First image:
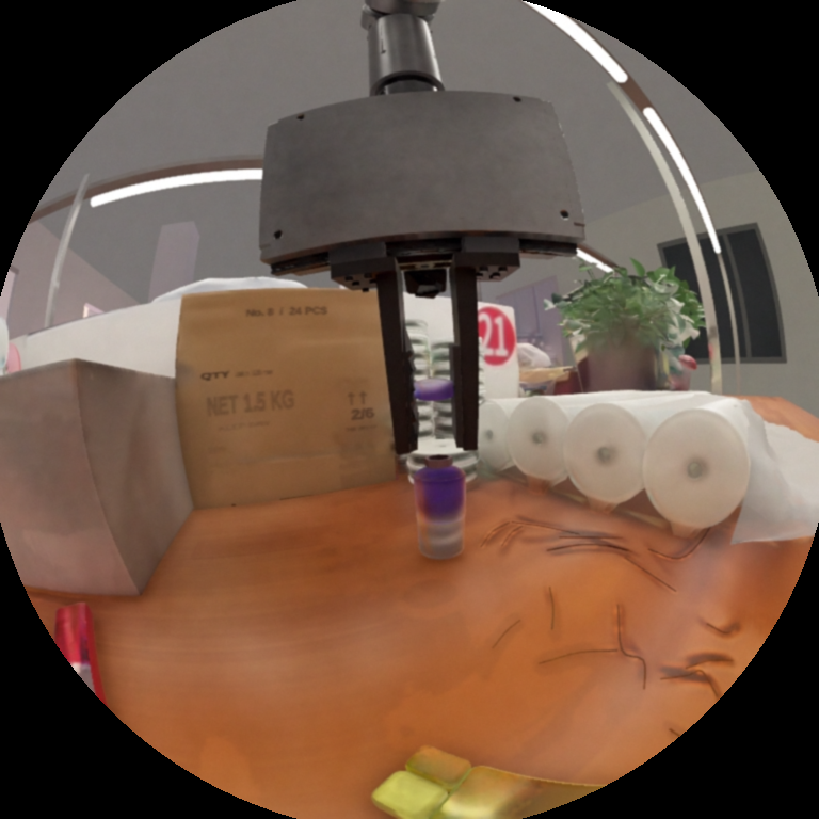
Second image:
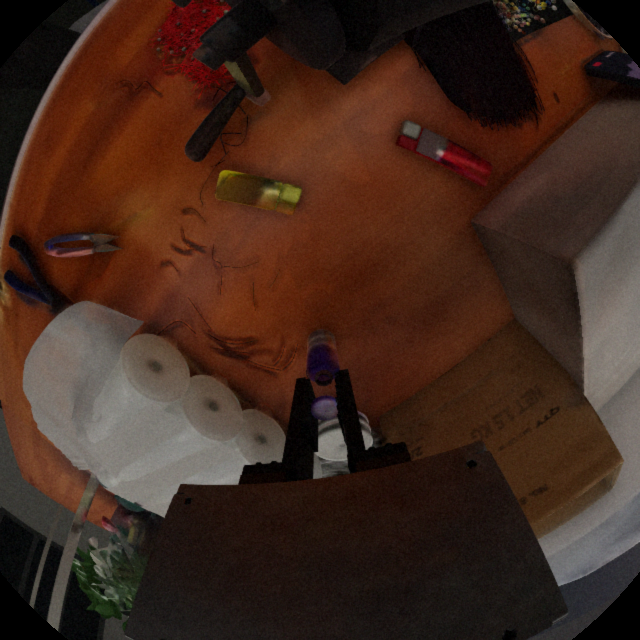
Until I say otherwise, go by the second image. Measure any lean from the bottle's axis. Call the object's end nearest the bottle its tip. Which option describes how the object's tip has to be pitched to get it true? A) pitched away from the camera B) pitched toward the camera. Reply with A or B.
B

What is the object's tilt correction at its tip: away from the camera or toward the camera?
The tip needs 13° toward the camera.

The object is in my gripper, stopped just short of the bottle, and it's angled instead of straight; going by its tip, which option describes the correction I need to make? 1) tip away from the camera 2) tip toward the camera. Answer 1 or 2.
2

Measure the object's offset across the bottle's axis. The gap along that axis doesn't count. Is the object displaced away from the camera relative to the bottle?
No

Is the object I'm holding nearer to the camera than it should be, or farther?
It's nearer than it should be.

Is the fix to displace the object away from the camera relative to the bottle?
Yes
